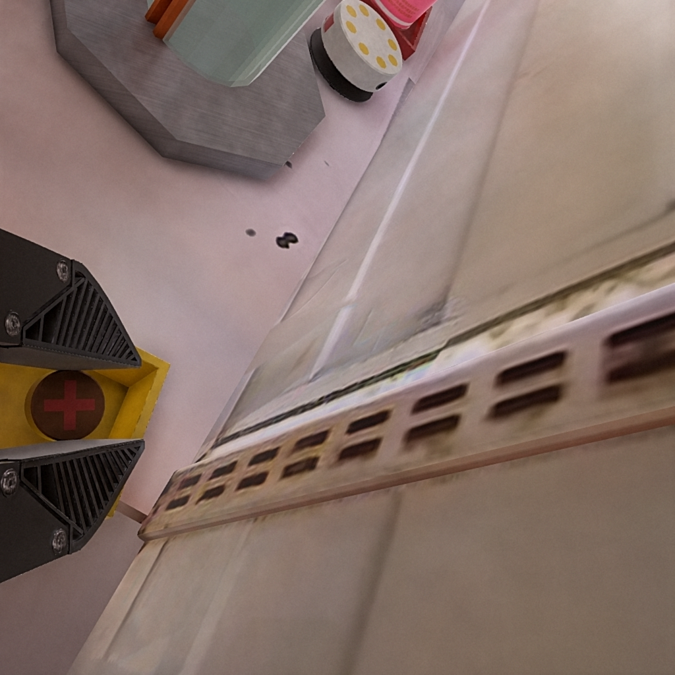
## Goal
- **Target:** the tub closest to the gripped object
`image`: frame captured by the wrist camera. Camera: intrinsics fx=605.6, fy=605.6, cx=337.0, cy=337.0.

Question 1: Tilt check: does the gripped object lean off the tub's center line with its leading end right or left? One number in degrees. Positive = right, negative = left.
-4.9
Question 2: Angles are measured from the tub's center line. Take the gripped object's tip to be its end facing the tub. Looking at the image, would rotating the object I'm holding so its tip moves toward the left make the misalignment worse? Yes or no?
Yes
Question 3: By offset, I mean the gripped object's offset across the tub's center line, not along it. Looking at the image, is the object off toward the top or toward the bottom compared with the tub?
It's off toward the bottom of the image.
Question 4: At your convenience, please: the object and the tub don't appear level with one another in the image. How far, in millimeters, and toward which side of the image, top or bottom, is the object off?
Toward the bottom, 3.6 mm
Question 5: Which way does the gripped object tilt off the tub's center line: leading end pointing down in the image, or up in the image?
Up
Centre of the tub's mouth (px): (63, 399)
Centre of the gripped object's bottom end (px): (61, 405)
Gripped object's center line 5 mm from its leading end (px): (67, 405)
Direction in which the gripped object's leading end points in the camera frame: [-0.69, 0.11, 0.71]
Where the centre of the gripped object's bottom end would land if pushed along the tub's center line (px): (57, 408)
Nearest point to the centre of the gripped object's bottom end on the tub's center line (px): (67, 396)
